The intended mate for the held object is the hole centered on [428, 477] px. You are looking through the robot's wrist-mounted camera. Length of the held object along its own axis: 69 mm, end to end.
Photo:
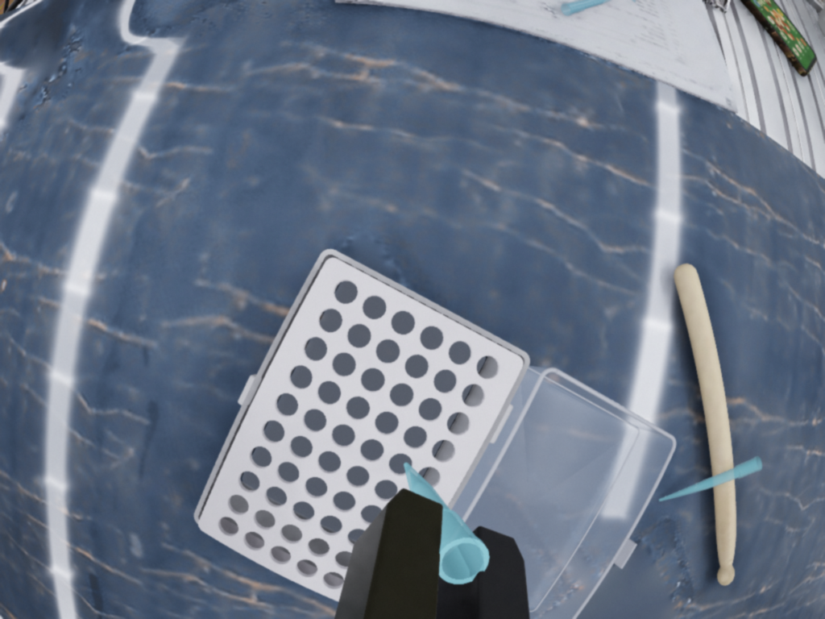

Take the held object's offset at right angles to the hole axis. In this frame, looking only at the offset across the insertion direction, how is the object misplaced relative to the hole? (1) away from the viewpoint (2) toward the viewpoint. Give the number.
2

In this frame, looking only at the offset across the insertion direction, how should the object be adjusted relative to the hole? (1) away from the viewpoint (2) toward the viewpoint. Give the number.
1

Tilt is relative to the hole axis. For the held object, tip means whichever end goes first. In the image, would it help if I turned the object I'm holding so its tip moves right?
Yes

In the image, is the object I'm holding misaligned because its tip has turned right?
No

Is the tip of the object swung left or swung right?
It's swung left.

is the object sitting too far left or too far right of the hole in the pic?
too far left
